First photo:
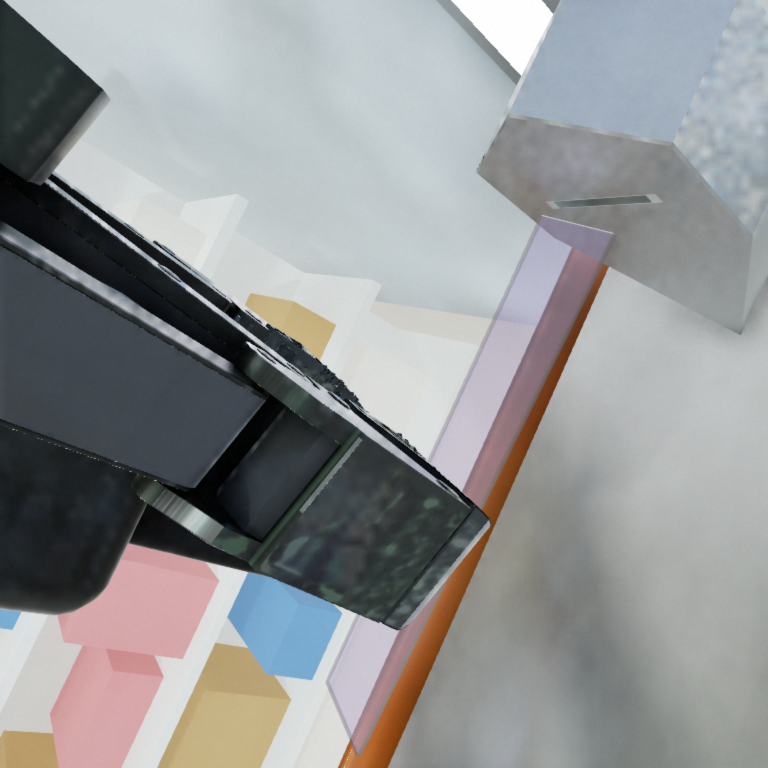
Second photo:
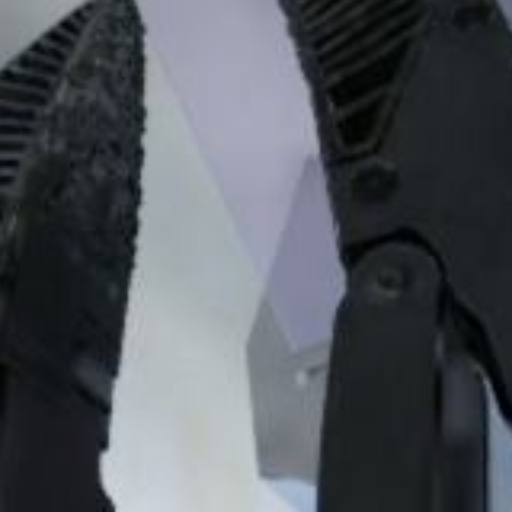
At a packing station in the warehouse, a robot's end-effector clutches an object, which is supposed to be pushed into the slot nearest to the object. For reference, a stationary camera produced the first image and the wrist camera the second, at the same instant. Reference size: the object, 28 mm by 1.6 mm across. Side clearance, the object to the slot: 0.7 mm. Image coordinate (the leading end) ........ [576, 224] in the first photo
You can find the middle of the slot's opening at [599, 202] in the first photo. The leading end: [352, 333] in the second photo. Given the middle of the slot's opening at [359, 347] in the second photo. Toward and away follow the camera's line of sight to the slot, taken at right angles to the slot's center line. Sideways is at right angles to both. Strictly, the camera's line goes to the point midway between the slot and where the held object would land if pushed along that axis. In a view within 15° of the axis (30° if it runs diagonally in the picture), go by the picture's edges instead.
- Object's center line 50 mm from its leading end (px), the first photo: [492, 399]
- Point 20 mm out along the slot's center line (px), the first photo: [566, 272]
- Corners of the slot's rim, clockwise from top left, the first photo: [553, 201], [645, 195], [652, 202], [559, 207]
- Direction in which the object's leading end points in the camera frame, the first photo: [0.39, -0.90, -0.22]
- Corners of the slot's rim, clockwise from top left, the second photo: [305, 370], [411, 313], [415, 323], [307, 381]
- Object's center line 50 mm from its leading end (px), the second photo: [274, 149]
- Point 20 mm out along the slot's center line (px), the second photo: [316, 298]
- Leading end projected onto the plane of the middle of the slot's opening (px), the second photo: [368, 350]
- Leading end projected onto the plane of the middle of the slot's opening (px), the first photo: [588, 198]

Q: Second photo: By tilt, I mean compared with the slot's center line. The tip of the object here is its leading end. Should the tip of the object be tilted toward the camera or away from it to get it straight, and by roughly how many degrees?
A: Away from the camera, 5.1°

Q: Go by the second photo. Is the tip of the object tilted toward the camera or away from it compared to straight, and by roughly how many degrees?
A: Toward the camera, 5.1°

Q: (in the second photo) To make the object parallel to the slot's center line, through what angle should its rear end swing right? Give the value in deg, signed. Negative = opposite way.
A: -14.7

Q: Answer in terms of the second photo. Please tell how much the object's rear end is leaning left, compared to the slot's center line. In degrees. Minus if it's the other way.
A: -14.7

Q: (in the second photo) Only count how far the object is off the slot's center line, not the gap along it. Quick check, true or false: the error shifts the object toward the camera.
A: True

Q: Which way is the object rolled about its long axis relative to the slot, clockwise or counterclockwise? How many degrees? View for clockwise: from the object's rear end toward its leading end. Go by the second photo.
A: Counterclockwise, 1.0 degrees

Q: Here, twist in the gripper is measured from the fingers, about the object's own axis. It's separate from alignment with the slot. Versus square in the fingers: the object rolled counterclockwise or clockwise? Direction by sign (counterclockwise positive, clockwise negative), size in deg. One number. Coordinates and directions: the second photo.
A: 5.8

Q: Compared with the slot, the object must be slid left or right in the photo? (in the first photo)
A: Right

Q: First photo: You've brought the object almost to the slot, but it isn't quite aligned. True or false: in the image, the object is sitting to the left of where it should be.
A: True
